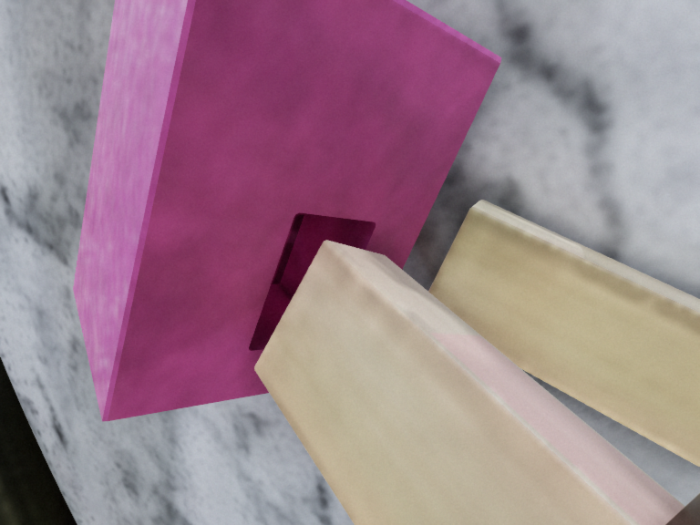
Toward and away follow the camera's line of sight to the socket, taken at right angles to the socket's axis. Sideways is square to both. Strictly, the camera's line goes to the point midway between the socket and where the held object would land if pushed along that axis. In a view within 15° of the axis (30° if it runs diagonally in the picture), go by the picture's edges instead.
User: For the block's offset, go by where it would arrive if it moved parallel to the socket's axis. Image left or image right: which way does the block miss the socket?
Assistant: Image left
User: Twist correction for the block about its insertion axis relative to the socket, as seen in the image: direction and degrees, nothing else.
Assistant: counterclockwise 10°
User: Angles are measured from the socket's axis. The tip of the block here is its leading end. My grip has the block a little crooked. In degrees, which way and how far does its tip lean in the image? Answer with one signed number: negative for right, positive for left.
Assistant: 2°
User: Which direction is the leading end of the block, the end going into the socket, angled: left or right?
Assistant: left
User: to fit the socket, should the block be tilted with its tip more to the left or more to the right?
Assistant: right
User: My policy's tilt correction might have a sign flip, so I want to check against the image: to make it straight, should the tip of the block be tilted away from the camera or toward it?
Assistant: The tip should be tilted away from the camera.
